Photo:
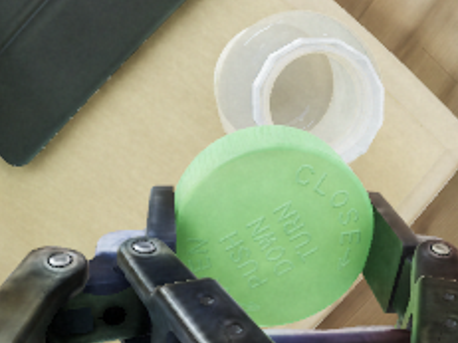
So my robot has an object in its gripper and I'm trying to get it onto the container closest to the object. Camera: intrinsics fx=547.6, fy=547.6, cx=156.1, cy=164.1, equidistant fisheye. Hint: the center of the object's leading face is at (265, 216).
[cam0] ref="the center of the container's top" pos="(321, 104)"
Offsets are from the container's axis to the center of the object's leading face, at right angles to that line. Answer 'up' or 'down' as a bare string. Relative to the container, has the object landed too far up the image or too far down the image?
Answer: down
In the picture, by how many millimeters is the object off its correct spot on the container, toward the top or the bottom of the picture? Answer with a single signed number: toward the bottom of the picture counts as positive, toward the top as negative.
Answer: +30.6 mm
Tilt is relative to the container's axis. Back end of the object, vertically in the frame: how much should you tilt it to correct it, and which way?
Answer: 9°, up
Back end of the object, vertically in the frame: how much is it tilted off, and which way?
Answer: 9°, down
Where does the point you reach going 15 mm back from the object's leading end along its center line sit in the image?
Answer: (273, 239)
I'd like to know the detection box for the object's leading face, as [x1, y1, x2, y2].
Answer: [170, 124, 355, 294]
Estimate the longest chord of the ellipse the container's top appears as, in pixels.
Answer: 135 px
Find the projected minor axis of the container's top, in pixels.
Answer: 128 px
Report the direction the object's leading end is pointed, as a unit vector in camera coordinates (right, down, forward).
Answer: [0.03, -0.35, 0.93]
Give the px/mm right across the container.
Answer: 2.5
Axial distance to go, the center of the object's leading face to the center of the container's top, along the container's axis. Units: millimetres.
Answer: Hard to tell when looking along the axis: probably 39 to 62 mm. A side view would settle it.
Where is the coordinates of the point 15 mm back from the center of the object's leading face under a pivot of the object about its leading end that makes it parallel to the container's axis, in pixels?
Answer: (271, 231)
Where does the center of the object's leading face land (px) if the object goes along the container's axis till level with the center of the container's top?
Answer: (252, 180)
